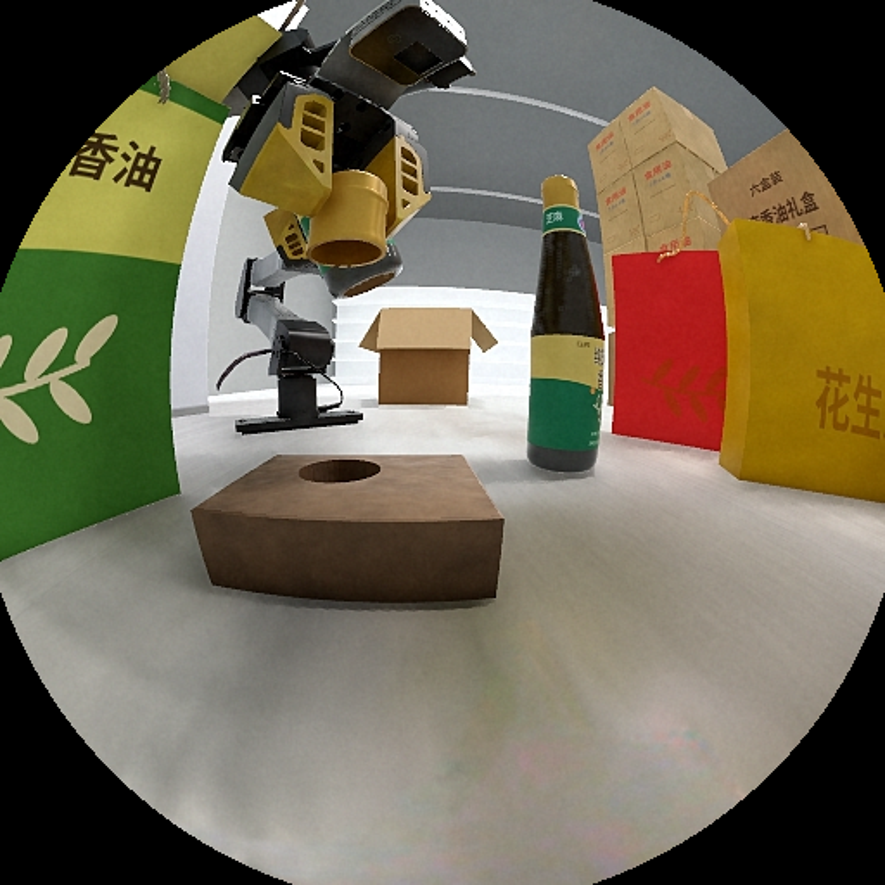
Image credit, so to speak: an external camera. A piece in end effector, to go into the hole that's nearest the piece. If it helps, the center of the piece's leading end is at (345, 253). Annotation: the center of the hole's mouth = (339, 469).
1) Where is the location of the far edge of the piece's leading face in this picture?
(344, 267)
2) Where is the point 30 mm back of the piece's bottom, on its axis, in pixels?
(349, 195)
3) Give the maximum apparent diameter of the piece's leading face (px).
81 px
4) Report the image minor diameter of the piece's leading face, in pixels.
29 px
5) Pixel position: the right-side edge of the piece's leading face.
(386, 254)
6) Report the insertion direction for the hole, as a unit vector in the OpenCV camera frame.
[-0.02, 0.98, 0.20]
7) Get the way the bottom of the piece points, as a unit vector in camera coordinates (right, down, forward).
[0.01, 0.98, 0.20]
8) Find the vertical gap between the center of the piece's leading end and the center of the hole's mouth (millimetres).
92 mm
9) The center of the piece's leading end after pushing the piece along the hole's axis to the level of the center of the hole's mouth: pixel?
(344, 473)
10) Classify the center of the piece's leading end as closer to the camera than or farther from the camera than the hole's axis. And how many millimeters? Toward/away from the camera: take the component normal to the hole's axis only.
Can't tell exactly from this view: probably between 13 mm closer and 1 mm closer. I'd look again from closer, or from another side.
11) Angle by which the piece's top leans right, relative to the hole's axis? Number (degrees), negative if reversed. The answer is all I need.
-2
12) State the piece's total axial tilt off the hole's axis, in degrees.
2°
